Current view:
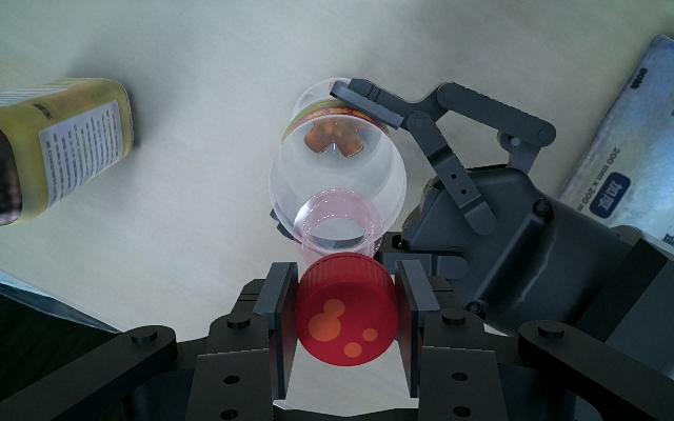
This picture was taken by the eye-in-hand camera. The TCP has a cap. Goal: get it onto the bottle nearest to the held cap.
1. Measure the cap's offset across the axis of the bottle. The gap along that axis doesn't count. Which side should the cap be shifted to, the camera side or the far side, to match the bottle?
The camera side, 4 mm.

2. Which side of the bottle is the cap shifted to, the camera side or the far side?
The far side, 4 mm.

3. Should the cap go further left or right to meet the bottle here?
left

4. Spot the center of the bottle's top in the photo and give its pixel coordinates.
(338, 248)

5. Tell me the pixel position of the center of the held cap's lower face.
(346, 296)

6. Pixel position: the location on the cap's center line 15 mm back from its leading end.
(347, 323)

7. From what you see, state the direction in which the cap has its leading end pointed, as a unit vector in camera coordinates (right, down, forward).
[0.00, -0.34, 0.94]

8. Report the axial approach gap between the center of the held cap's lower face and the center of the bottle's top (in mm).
26 mm

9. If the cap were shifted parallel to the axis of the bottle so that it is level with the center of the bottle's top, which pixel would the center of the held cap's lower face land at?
(343, 259)

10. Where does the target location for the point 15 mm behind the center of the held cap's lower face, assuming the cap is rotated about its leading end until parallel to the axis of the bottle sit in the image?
(348, 323)
